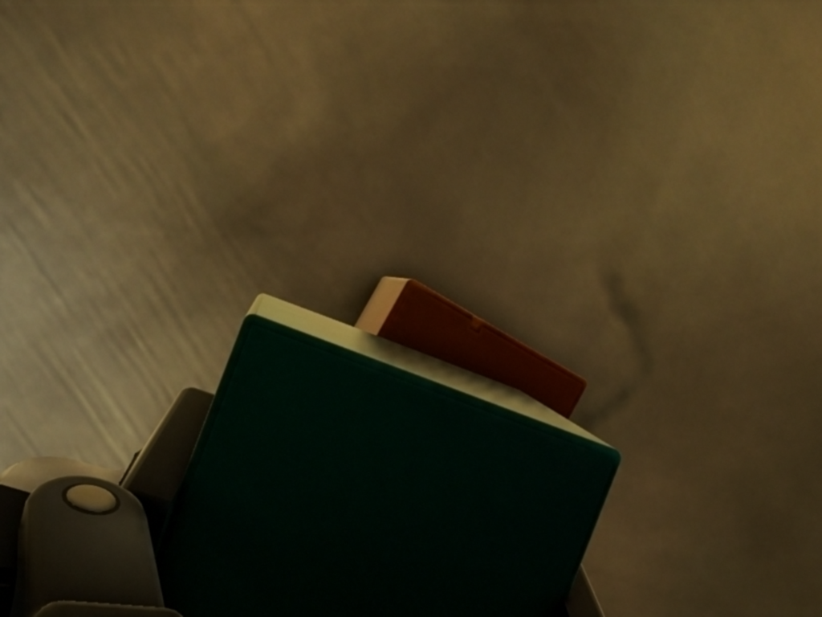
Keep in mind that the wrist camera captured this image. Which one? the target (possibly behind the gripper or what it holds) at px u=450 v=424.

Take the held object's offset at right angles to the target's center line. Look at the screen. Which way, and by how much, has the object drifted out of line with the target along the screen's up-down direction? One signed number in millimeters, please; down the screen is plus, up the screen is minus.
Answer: +8.2 mm
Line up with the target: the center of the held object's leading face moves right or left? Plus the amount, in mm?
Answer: 19.4 mm right
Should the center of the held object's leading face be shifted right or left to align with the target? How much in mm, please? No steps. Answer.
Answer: 19.4 mm right
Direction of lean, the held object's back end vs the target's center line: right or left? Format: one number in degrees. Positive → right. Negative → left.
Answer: -1
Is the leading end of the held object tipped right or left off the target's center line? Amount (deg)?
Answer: 1 degree right
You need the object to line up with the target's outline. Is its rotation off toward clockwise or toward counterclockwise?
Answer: It's off toward counterclockwise.
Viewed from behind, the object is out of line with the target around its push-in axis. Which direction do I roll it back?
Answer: Clockwise
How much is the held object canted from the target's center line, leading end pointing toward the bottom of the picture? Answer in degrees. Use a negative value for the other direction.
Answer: -1
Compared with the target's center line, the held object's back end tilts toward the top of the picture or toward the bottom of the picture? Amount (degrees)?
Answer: 1 degree down
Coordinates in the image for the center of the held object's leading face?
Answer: x=343, y=476
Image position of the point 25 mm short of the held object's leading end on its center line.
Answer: x=352, y=518
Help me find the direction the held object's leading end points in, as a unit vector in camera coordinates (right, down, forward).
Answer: [-0.13, -0.07, 0.99]
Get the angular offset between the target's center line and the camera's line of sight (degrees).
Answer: 15
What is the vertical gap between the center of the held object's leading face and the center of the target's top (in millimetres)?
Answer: 1.6
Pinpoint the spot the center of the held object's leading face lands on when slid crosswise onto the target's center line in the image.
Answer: x=451, y=426
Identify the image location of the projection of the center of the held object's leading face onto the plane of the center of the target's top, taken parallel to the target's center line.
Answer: x=342, y=474
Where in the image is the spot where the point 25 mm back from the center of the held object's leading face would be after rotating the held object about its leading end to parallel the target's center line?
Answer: x=356, y=516
